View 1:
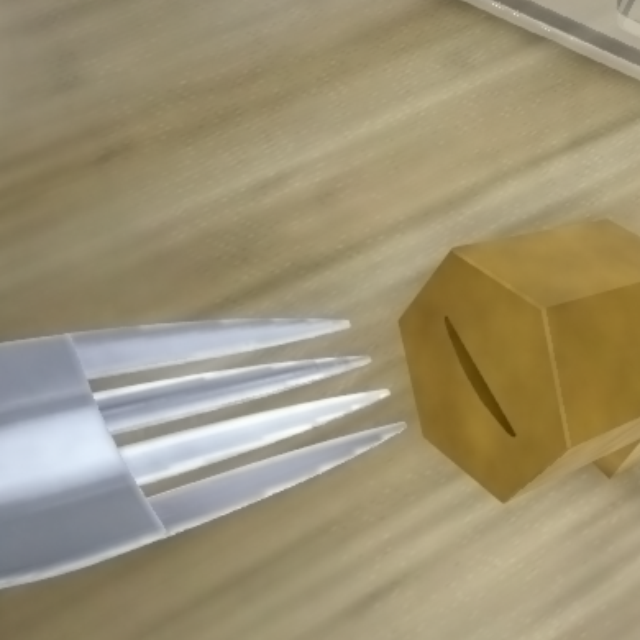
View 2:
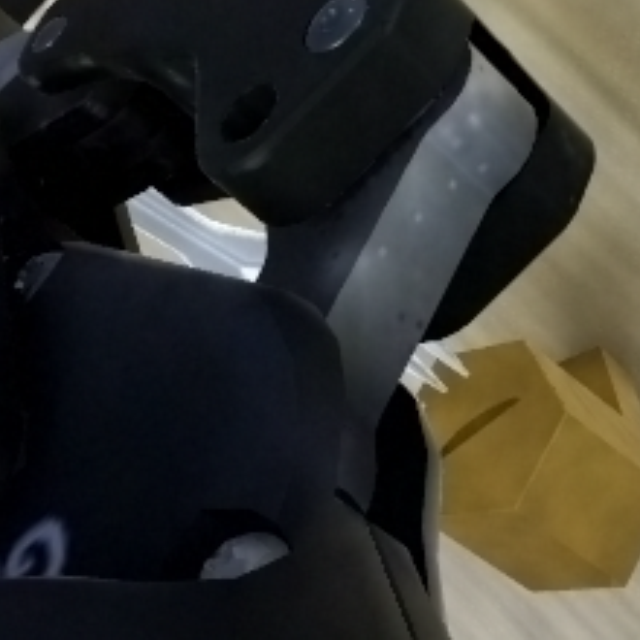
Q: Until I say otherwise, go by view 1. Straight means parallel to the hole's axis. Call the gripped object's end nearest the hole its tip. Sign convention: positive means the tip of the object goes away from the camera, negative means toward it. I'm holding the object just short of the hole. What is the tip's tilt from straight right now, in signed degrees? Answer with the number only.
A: 3
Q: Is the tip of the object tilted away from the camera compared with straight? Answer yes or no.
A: yes
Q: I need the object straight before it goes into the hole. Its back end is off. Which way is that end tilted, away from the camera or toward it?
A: Toward the camera.
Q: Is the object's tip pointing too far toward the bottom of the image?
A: Yes
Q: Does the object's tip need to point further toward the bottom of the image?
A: No
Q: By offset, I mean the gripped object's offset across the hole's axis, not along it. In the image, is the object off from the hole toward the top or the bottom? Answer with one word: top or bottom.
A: top
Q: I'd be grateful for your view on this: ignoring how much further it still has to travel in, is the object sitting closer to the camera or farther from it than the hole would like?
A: closer
